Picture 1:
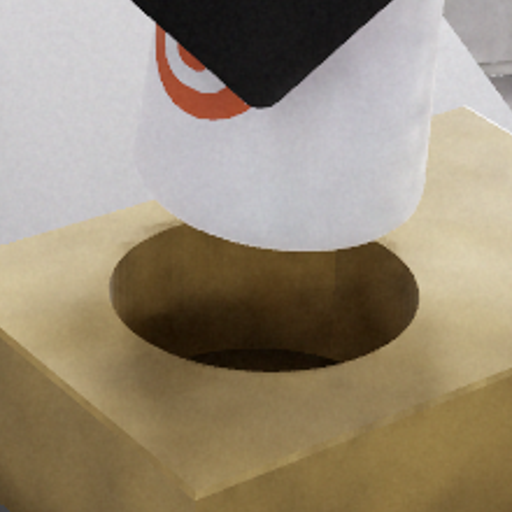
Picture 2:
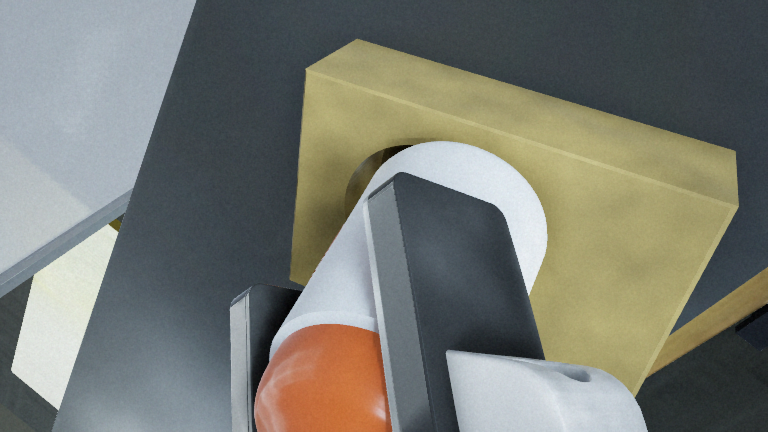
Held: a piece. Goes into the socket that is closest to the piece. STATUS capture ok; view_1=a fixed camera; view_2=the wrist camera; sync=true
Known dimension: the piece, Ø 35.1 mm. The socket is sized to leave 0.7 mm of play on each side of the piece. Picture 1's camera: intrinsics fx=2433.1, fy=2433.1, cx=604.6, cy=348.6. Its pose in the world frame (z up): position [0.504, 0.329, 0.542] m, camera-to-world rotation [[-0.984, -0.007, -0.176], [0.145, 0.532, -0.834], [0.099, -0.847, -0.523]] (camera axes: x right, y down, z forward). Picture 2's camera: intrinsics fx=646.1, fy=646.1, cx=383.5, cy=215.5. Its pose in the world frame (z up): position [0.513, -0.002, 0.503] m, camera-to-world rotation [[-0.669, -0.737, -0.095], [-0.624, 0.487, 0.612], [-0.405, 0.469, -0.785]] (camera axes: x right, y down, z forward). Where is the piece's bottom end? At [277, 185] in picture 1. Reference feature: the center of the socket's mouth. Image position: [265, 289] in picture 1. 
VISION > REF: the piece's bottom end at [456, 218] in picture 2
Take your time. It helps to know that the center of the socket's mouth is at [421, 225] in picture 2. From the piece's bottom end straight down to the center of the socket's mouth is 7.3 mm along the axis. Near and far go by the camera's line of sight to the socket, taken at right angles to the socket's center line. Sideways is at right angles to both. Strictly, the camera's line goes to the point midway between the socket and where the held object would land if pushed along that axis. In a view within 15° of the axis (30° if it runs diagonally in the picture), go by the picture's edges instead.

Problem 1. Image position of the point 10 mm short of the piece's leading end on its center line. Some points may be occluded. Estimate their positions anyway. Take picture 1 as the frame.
[287, 112]
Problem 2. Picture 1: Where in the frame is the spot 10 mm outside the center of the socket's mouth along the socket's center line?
[267, 215]
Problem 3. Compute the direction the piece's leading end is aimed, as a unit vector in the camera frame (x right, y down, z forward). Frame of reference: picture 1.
[-0.19, 0.83, 0.52]
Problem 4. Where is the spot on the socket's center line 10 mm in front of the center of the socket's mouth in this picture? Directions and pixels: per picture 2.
[403, 249]
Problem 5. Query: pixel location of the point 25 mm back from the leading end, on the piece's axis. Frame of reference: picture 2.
[414, 302]
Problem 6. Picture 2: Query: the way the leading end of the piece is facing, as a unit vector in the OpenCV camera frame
[0.35, -0.54, 0.76]
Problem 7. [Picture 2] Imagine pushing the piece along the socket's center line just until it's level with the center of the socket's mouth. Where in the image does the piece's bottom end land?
[467, 201]
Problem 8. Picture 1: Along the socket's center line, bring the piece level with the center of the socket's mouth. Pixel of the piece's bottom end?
[275, 237]
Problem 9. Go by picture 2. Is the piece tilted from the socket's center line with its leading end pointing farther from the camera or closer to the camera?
Closer
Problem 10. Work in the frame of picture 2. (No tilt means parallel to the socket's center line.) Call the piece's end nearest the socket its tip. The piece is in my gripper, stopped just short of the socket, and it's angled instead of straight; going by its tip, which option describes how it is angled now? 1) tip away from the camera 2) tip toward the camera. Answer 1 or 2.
2
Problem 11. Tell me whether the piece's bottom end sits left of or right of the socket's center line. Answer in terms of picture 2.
Right
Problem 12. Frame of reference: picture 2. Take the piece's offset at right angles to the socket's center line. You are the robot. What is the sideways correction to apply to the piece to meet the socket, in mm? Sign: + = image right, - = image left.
-4.9 mm
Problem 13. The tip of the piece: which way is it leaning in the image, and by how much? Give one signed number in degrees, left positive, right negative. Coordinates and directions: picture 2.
5°
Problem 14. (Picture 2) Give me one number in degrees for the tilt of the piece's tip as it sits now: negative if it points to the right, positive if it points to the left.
+5°
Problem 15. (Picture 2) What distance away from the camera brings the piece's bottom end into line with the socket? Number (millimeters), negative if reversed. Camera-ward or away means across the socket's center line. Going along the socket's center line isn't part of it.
11.5
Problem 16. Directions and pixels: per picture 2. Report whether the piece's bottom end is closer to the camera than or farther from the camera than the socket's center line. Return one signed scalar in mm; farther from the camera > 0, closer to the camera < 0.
-11.5
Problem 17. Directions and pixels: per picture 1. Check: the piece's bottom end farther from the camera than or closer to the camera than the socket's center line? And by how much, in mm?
12.4 mm farther
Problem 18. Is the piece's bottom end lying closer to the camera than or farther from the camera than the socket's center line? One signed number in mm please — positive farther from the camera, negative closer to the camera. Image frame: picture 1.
12.4
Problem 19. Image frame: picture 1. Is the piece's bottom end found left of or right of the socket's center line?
Right
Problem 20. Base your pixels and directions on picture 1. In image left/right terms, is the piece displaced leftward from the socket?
No
